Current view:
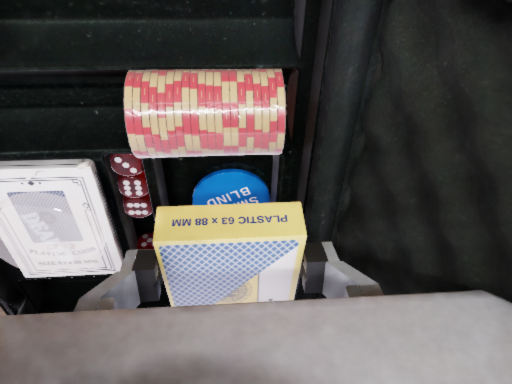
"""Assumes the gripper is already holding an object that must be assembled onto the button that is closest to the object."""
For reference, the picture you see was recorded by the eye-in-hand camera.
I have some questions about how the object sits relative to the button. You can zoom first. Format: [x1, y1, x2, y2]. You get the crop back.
[110, 140, 350, 380]
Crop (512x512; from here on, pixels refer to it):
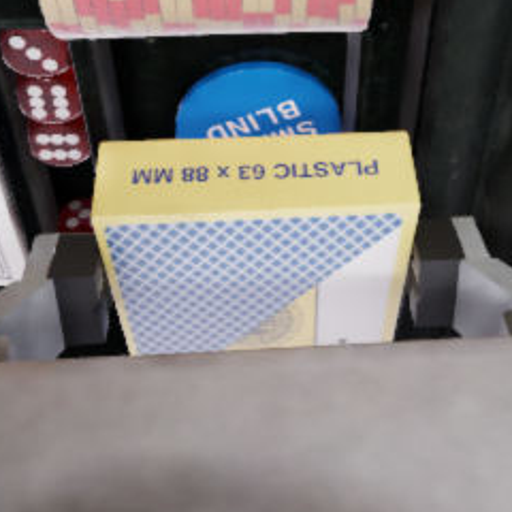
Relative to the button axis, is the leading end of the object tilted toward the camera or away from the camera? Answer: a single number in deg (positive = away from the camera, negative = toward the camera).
-6
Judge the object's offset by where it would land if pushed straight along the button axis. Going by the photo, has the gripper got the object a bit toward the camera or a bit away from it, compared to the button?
A bit toward the camera, 4.1 mm.
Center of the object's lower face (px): (260, 252)
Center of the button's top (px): (259, 133)
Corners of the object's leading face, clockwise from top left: (99, 140), (408, 129), (374, 331), (149, 342)
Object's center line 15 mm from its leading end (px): (261, 305)
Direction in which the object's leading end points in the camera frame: [-0.07, -0.74, 0.67]
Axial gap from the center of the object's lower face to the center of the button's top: 47.3 mm
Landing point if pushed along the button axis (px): (255, 123)
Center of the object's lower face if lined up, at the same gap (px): (264, 262)
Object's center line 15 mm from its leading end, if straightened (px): (262, 302)
